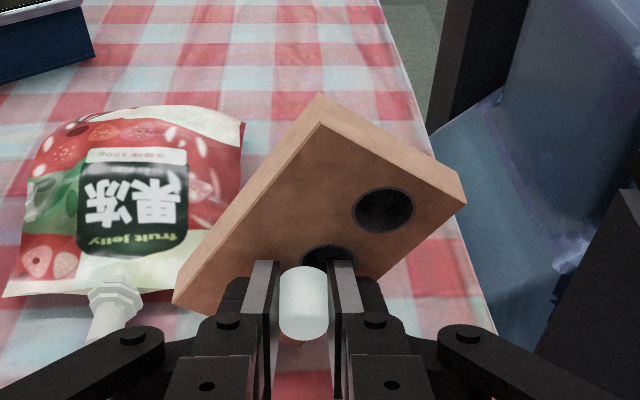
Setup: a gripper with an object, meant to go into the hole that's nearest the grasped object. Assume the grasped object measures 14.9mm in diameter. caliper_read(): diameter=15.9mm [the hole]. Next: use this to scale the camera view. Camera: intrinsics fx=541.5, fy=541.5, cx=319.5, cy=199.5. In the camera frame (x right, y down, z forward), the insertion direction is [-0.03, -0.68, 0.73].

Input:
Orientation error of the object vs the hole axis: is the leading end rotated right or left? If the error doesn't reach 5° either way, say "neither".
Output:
neither

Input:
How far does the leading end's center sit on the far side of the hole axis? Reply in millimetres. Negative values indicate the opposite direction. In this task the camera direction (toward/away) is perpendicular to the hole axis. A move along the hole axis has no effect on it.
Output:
1.5

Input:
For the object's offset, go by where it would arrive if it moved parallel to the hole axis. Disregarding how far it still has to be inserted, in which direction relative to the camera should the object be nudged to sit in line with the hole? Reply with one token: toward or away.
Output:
toward

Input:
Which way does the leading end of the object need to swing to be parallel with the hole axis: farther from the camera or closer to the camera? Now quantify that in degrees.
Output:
0°
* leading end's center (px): (304, 281)
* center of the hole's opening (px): (328, 264)
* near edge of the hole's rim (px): (327, 246)
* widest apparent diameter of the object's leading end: 51 px
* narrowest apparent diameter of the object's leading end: 32 px
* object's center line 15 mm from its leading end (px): (303, 325)
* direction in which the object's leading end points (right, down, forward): [-0.01, -0.68, 0.73]
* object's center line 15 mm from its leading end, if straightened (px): (305, 325)
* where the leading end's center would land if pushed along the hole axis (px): (304, 268)
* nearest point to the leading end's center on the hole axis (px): (328, 277)
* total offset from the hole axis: 7.4 mm
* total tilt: 1°
